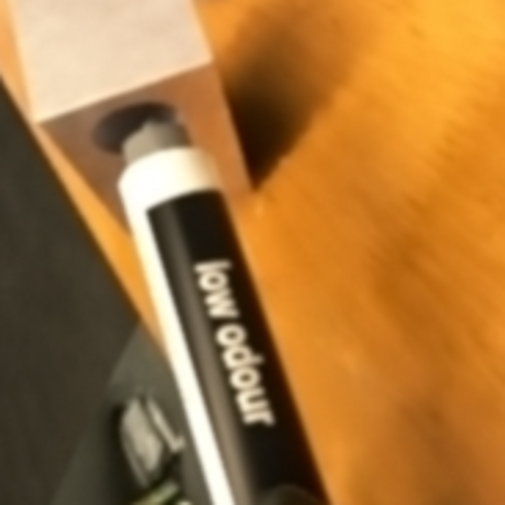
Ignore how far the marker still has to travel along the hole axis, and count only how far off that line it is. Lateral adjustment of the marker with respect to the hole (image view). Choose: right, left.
Left
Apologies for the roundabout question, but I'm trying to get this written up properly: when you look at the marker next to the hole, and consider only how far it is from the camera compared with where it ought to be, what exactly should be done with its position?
Move it farther from the camera
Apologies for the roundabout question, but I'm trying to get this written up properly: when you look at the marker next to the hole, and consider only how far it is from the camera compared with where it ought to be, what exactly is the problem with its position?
It's too close to the camera
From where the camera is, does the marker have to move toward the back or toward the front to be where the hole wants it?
back
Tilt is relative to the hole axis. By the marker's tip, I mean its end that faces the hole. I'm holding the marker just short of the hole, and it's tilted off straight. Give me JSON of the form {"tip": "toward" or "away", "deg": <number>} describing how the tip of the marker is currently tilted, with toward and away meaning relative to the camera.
{"tip": "toward", "deg": 6.8}
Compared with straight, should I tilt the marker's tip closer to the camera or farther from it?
Farther from the camera.
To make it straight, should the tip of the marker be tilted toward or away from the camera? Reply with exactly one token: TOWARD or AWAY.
AWAY
